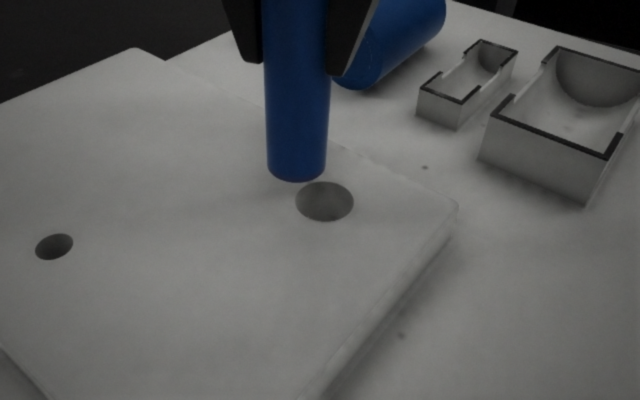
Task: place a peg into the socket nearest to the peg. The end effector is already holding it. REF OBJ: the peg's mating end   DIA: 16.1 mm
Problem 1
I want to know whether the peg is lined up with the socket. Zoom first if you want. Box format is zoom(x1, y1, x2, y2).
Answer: zoom(140, 0, 440, 300)
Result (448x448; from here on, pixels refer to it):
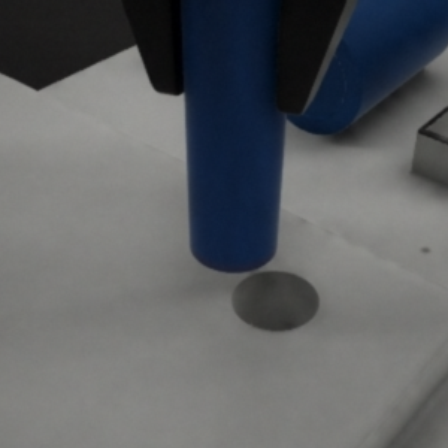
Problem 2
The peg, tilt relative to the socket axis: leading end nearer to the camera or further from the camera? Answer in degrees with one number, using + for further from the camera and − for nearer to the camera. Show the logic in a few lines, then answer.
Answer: If it were straight, the peg would be seen about 51° from end-on
It's seen about 50° from end-on
Its back end leans 51 - 50 = 1° nearer to the camera, so its leading end points further from the camera
So: 1
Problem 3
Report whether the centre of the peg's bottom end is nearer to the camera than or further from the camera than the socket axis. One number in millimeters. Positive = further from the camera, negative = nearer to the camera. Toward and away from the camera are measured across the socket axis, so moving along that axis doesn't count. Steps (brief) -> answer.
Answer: Leading end at [233, 245], socket at [275, 299]
Gap along the axis ≈ 12.8 mm
Pushed straight in, it lands at [234, 297]
Its miss has a component of 1.7 px further from the camera
Scale that way ≈ 3.53 px/mm
Offset = 1.7 / 3.53 = 0.5 mm
So: 0.5
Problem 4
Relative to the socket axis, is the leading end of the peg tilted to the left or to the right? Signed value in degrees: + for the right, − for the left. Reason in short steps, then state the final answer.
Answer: Leading end at [233, 245]
30 mm back along its center line: [234, 97]
If it were straight, that would be at [232, 95]
The difference has a component of 1.8 px to the right
At about 6.46 px/mm, that's 1.8 / 6.46 = 0.3 mm
Its back end leans asin(0.3 / 30) = 1° that way, so its leading end points to the left
So: -1
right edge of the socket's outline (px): [319, 300]
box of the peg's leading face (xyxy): [189, 218, 277, 274]
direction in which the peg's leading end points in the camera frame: [-0.03, 0.72, 0.70]
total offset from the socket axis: 8.0 mm
